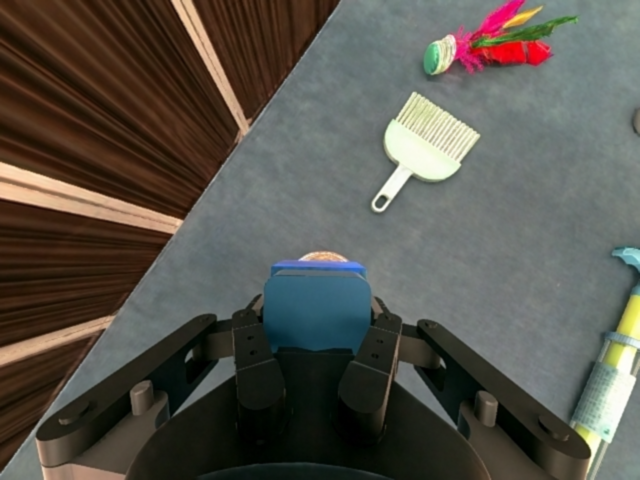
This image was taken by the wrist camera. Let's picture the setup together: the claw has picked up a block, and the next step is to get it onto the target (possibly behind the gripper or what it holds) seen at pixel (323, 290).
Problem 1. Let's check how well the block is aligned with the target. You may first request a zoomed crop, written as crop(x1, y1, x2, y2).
crop(230, 230, 410, 410)
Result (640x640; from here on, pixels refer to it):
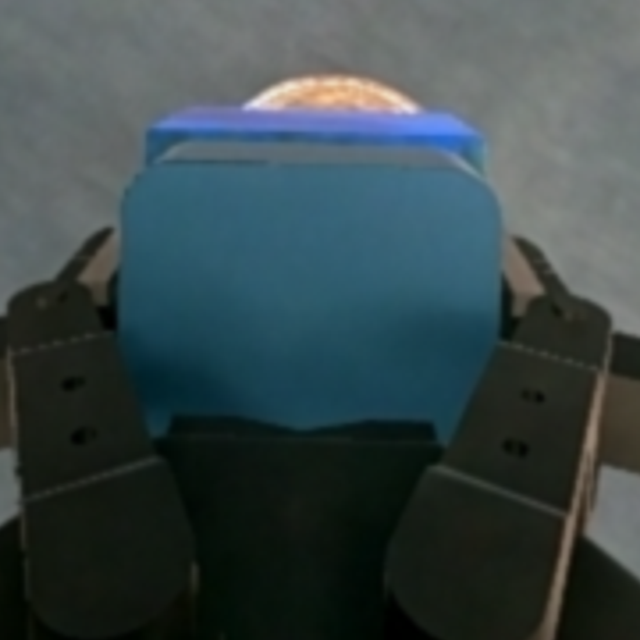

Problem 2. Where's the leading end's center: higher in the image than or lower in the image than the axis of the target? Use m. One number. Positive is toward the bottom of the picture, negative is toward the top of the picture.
0.001

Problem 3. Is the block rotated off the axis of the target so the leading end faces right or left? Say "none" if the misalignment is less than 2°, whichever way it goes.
none

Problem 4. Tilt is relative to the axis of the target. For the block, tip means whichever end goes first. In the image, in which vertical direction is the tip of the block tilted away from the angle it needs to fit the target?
Up

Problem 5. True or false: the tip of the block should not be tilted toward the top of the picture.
True

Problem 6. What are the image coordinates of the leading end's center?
(315, 242)

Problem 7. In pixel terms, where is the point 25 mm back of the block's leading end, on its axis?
(312, 279)

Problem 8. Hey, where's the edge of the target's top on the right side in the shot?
(472, 214)

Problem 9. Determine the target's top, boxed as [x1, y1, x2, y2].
[192, 73, 471, 359]

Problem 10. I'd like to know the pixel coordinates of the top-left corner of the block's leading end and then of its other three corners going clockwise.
(187, 106), (451, 113), (445, 378), (180, 369)

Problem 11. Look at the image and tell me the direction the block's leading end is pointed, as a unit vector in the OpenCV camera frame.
[0.02, 0.00, 1.00]

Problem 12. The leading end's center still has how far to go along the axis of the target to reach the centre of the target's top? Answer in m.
Unclear when looking along the axis: probably 0.032 to 0.054 m. A side view would settle it.

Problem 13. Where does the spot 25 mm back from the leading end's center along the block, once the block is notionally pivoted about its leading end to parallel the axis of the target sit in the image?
(313, 264)

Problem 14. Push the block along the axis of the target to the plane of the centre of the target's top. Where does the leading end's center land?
(318, 217)

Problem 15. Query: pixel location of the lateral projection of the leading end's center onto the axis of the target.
(332, 237)
